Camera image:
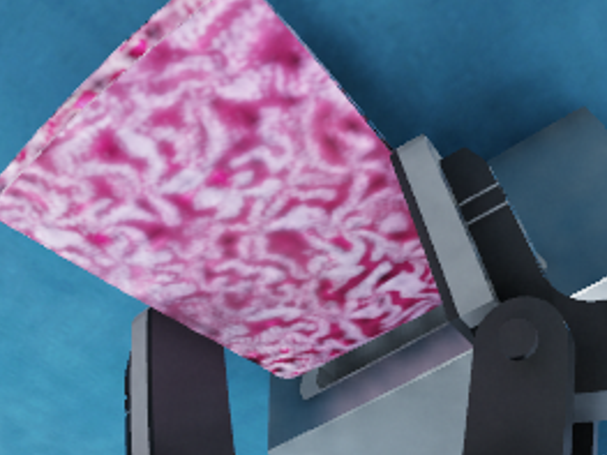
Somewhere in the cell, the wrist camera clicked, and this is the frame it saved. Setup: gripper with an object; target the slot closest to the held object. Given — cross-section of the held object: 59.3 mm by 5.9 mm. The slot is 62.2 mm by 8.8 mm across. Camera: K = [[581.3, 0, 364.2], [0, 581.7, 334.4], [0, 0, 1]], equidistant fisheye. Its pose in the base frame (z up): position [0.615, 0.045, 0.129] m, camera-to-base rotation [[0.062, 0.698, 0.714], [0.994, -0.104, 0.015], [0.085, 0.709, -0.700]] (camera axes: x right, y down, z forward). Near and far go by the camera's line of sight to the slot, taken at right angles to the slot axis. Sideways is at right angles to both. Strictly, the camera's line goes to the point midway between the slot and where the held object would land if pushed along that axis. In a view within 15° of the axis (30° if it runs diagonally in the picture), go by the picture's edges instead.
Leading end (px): (380, 324)
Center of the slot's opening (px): (412, 326)
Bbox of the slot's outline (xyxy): [315, 256, 525, 391]
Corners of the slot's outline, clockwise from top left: (315, 367), (515, 256), (525, 279), (316, 391)
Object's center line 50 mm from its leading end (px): (245, 219)
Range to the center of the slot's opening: 14.7 cm
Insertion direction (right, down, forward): [0.57, 0.54, 0.62]
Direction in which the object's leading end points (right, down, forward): [0.51, 0.37, 0.78]
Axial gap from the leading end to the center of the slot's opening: 7.9 mm
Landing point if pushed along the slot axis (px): (397, 341)
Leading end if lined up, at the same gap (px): (396, 308)

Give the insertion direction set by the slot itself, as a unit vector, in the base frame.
[0.85, 0.52, 0.00]

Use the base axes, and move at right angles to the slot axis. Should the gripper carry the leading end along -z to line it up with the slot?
Yes

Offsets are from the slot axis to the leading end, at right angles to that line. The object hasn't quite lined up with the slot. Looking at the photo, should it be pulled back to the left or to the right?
It should be pulled back to the right.

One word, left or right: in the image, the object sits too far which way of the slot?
left

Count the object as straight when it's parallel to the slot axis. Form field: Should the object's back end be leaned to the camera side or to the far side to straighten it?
The back end should be leaned 14° to the far side.

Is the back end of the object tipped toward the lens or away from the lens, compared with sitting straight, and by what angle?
Toward the lens, 14°

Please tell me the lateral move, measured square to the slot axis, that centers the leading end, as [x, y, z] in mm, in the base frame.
[-2.5, 4.2, -2.3]
